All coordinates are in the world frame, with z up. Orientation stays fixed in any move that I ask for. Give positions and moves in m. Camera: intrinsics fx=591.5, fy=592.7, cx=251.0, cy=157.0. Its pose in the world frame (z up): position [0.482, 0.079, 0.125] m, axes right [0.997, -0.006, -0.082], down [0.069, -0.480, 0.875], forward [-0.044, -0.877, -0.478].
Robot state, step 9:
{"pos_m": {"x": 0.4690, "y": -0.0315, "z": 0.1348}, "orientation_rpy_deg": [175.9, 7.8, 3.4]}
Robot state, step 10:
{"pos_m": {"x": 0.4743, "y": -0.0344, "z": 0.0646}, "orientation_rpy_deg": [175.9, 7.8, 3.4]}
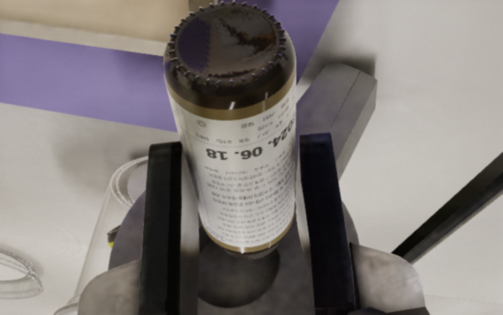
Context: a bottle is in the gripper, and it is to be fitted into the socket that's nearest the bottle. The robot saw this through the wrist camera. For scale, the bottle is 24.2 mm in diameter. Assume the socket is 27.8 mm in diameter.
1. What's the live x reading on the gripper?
0.4743
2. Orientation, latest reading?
[175.9, 7.8, 3.4]
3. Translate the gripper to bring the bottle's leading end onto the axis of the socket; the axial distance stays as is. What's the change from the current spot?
{"x": -0.0065, "y": -0.0009, "z": 0.0048}
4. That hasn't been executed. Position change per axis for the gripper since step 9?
{"x": 0.0053, "y": -0.0029, "z": -0.0702}
